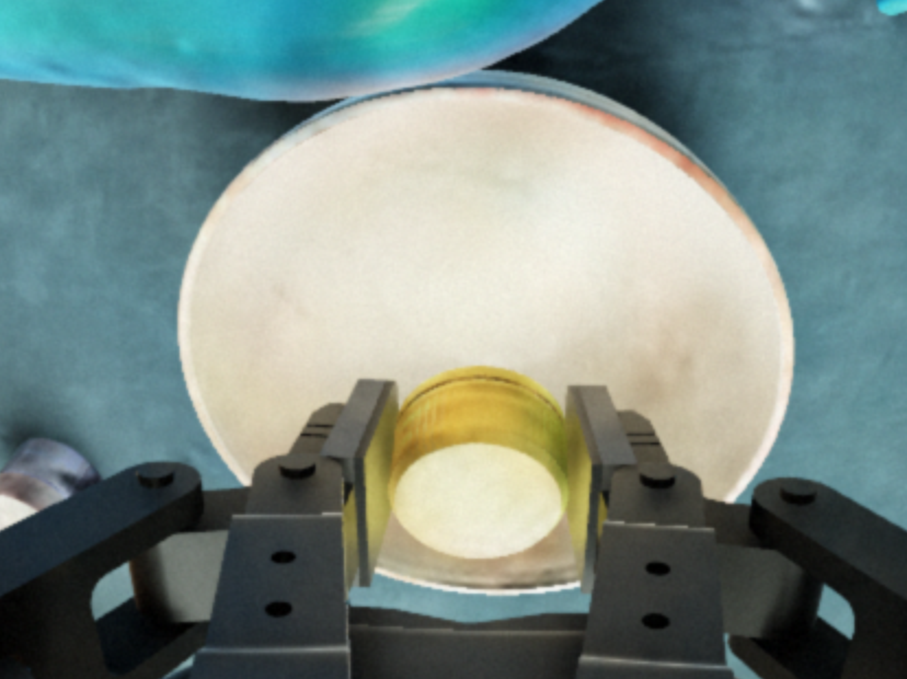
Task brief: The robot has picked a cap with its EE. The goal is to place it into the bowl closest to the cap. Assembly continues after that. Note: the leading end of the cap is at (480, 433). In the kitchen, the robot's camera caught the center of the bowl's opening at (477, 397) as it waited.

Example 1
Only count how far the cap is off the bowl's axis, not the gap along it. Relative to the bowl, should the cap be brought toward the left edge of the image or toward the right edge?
It should be brought toward the left edge.

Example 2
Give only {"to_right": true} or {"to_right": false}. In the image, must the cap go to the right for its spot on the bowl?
{"to_right": false}

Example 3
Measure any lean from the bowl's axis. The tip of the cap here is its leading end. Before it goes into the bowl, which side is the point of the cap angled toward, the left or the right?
It's angled toward the left.

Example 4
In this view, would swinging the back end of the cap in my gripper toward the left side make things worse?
No

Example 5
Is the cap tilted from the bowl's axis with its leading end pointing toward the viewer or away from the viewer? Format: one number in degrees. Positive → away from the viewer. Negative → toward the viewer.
0

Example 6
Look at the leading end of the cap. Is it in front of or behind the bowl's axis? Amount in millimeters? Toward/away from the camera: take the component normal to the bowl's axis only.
7 mm behind

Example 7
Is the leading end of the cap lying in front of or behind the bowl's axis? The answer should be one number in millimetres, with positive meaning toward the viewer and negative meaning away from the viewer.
-7

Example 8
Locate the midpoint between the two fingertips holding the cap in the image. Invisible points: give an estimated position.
(480, 445)

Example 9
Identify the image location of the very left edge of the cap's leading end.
(395, 424)

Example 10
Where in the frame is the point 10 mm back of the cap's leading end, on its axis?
(479, 469)

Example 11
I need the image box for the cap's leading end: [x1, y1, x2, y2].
[395, 365, 565, 493]

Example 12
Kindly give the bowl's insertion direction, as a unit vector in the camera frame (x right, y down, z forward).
[0.08, -0.45, 0.89]

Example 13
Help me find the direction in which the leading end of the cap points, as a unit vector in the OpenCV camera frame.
[0.01, -0.46, 0.89]

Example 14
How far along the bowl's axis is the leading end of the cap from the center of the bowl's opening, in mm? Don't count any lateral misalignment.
1 mm

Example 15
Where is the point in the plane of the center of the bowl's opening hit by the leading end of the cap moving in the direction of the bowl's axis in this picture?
(481, 428)
